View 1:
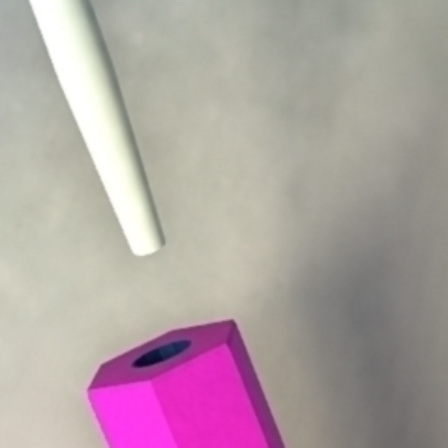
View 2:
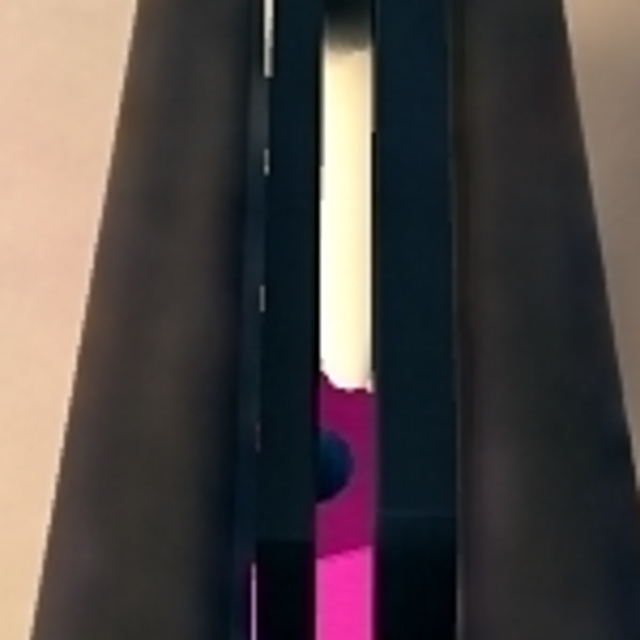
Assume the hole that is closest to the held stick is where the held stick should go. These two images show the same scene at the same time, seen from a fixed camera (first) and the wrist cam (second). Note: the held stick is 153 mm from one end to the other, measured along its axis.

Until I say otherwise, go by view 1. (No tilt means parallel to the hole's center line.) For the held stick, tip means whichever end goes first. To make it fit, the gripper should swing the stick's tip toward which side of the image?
Right
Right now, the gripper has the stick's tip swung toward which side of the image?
Left
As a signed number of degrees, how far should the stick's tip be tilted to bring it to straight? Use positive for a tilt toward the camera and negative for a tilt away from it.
+15°
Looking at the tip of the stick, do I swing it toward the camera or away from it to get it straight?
Toward
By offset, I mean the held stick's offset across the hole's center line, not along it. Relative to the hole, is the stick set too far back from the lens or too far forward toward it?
Too far back from the lens, 2.2 mm.
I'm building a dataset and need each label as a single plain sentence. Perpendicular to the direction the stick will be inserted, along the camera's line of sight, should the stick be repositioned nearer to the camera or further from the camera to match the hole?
It should be repositioned nearer to the camera.
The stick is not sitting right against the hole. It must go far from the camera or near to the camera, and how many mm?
Near to the camera, by 2.2 mm.
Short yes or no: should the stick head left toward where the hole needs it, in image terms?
Yes
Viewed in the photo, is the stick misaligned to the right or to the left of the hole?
Right
